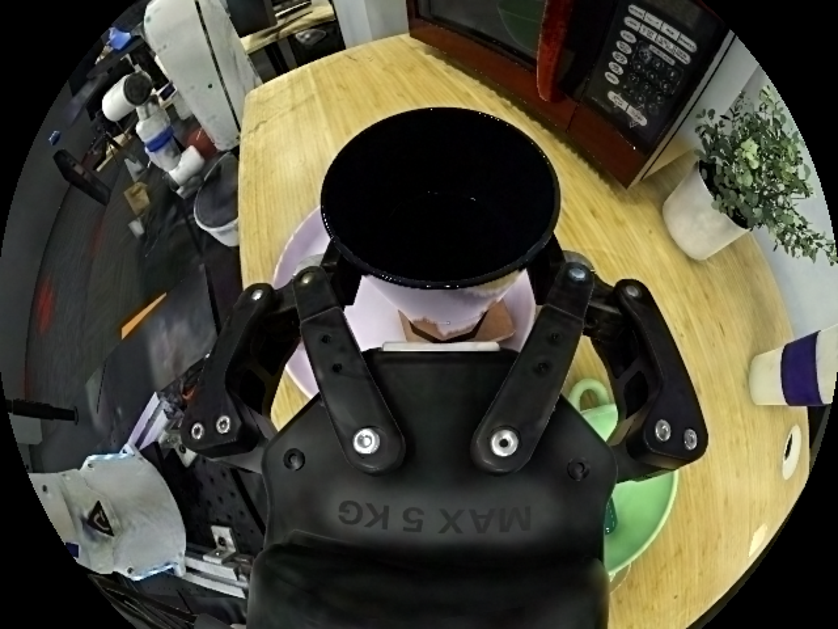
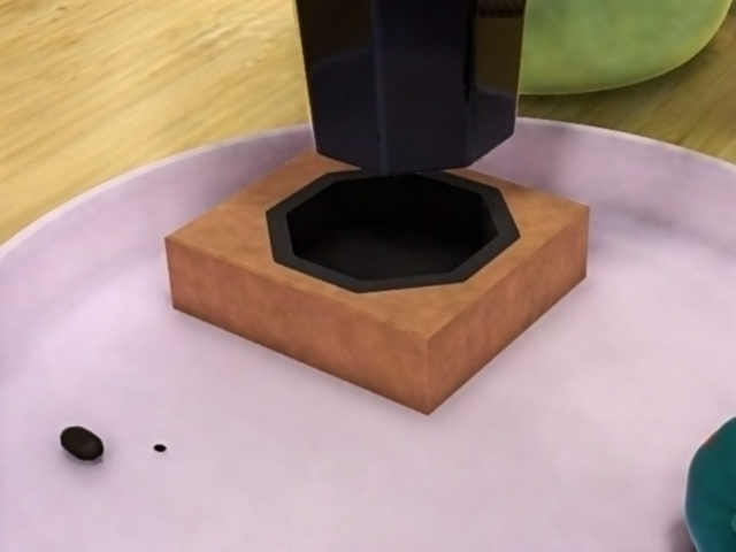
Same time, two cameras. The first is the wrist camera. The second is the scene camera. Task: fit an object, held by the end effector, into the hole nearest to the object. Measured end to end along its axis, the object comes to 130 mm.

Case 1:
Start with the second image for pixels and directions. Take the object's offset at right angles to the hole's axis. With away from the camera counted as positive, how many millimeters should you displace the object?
-3.7 mm

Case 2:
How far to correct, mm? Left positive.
5.6 mm

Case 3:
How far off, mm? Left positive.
-5.6 mm

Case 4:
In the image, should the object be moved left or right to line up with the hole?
Left
